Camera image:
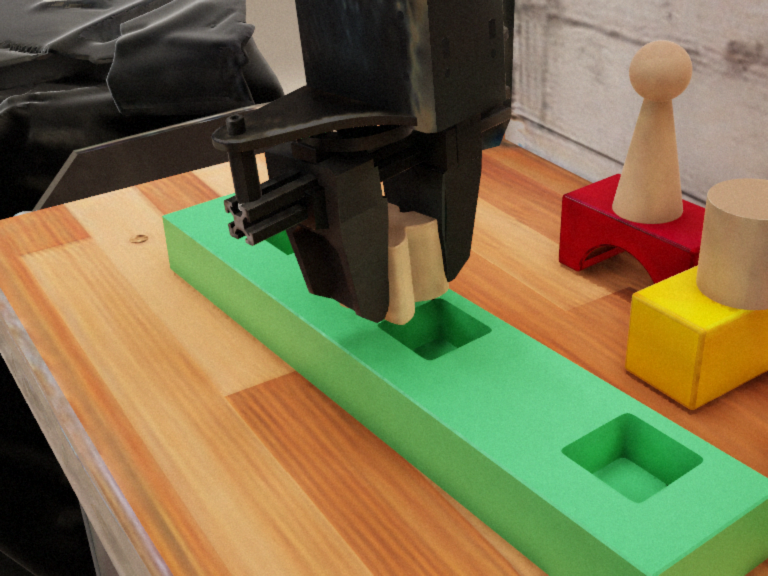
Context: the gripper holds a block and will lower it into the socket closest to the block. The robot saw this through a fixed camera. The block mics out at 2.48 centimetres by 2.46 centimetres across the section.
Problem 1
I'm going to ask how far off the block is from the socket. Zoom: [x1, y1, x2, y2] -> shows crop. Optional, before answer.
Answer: [190, 150, 560, 520]
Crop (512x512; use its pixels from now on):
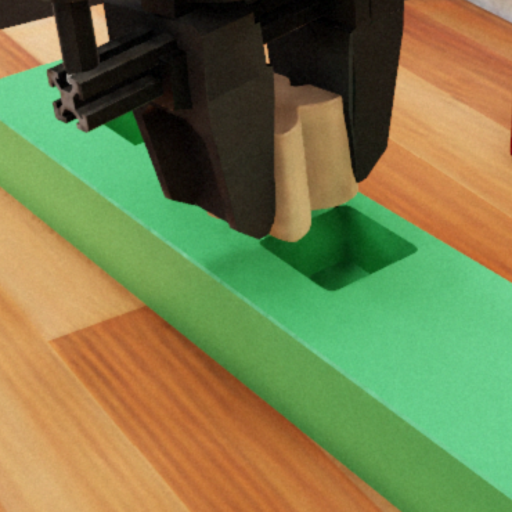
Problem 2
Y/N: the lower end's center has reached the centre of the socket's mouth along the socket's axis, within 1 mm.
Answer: No
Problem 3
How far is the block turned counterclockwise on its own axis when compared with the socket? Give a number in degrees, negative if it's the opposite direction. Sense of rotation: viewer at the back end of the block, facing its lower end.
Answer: +14
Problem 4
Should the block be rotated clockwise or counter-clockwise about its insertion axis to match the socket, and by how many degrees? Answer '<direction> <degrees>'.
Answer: clockwise 14
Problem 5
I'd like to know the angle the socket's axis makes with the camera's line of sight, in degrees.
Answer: 58
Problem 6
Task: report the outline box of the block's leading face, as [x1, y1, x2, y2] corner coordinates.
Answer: [203, 166, 363, 245]
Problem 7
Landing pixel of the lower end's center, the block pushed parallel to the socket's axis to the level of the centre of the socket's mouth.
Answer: (285, 248)
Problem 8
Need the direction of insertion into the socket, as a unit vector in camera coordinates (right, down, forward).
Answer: [0.03, 0.86, 0.50]
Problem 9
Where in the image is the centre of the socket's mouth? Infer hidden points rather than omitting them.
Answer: (338, 246)
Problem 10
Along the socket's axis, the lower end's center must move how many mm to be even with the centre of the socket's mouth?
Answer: 11.3 mm
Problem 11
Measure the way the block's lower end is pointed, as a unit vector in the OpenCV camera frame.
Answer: [0.11, 0.87, 0.49]
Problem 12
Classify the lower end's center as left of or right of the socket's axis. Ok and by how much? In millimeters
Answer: 11.7 mm left
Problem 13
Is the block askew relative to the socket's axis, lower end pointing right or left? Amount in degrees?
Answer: 4 degrees right
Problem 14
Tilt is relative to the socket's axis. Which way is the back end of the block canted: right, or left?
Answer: It's canted left.
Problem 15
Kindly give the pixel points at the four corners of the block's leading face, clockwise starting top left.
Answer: (203, 215), (274, 166), (363, 192), (294, 245)
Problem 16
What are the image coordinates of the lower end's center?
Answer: (283, 204)
